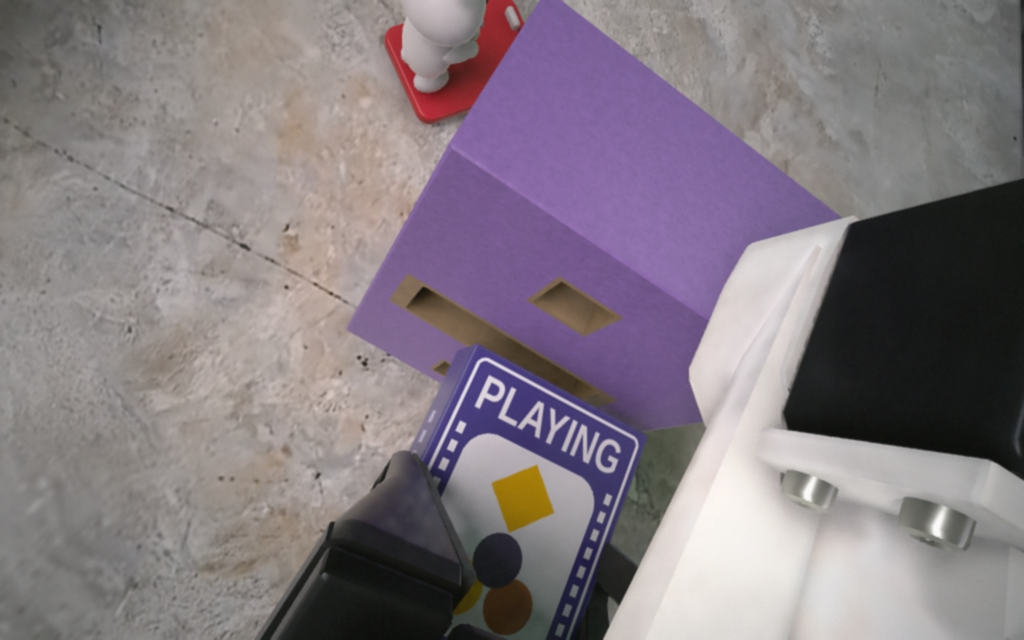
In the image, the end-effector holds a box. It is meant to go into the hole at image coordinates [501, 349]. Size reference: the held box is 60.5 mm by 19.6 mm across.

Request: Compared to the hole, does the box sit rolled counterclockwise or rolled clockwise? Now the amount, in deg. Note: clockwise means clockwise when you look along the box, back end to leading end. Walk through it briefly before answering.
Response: Across its leading end, its midline runs from (466, 345) to (631, 434)
Matched to the hole, that would run from (466, 346) to (632, 434)
So it's rolled about 1° clockwise
=> 1 degree clockwise
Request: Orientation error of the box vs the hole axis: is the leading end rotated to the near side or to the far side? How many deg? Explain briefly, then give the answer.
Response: If it were straight, the box would be seen about 70° from end-on
It's seen about 78° from end-on
Its back end leans 78 - 70 = 8° to the far side, so its leading end points to the near side
=> 8 degrees to the near side
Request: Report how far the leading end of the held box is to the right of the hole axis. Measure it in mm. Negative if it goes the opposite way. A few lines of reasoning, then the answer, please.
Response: Leading end at (552, 392), hole at (501, 349)
Gap along the axis ≈ 6.1 mm
Pushed straight in, it lands at (559, 374)
Its miss has a component of 63.4 px right
Scale that way ≈ 3.24 px/mm
Offset = 63.4 / 3.24 = 19.6 mm
=> 19.6
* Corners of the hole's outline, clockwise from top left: (423, 285), (601, 393), (566, 402), (405, 307)
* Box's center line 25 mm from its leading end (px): (520, 469)
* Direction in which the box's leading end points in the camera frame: [0.40, -0.87, 0.30]
